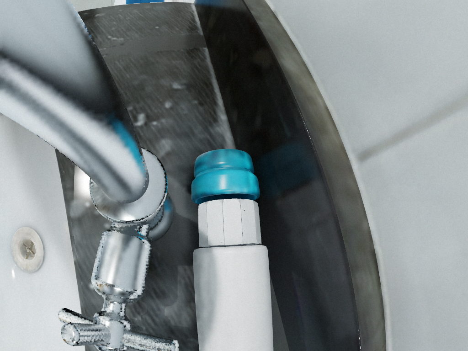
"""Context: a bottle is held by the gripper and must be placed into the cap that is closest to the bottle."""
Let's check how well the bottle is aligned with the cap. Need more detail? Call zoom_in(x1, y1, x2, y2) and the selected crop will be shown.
zoom_in(70, 81, 340, 351)
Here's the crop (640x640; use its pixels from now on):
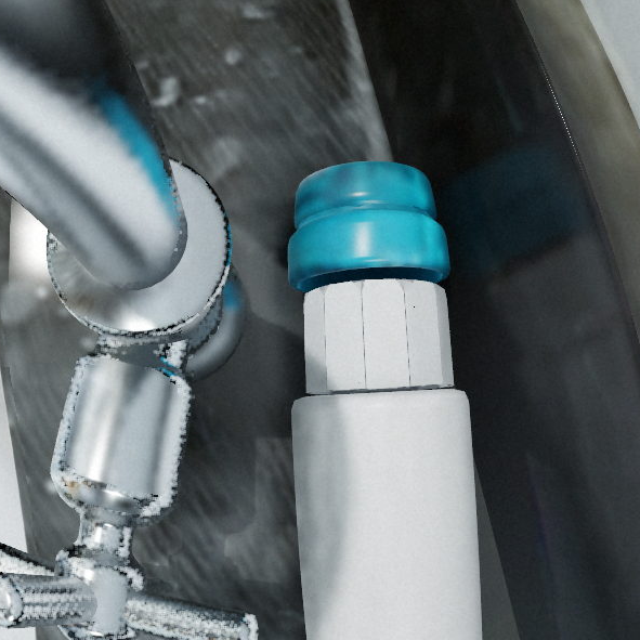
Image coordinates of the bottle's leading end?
(374, 296)
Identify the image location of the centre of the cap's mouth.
(370, 283)
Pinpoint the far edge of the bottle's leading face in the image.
(374, 309)
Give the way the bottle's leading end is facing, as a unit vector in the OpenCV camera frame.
[-0.06, -0.94, 0.35]
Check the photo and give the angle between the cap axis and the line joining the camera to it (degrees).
79
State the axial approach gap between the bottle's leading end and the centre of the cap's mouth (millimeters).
3.7
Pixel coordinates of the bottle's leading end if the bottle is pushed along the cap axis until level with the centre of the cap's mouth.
(373, 280)
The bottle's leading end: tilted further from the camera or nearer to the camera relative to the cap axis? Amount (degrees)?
3° further
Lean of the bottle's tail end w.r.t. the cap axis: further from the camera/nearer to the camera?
Nearer
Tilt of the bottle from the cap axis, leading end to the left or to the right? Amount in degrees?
1° right
